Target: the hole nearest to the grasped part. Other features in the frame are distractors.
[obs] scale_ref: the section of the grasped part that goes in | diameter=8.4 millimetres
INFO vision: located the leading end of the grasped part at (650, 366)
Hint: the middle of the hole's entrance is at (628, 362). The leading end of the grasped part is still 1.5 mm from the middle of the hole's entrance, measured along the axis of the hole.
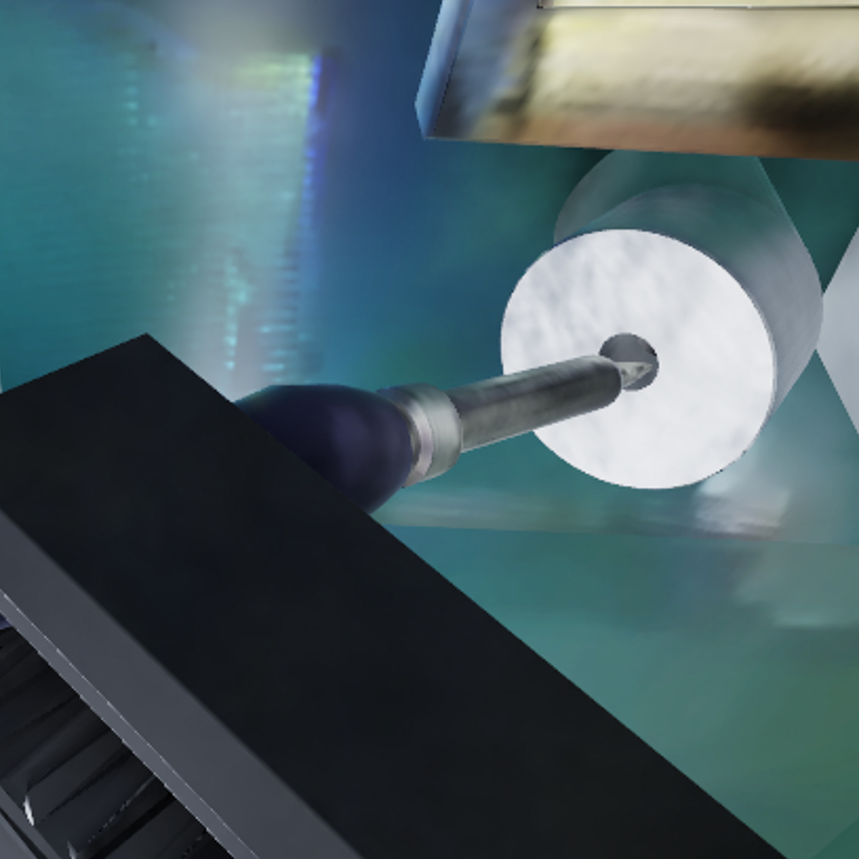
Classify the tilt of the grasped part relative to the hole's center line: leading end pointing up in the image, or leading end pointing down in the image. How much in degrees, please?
7 degrees down

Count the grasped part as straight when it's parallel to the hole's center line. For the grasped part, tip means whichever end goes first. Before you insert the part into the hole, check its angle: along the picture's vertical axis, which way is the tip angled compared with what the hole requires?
Down

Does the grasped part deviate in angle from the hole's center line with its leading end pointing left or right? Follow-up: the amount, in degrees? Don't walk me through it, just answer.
12 degrees right

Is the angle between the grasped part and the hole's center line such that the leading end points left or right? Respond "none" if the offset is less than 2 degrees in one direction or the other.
right
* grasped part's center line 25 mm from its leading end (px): (567, 389)
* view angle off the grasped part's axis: 29 degrees
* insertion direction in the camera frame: [0.58, -0.28, 0.77]
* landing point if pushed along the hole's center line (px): (653, 363)
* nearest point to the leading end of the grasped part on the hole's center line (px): (625, 365)
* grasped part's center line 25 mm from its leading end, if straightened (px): (597, 419)
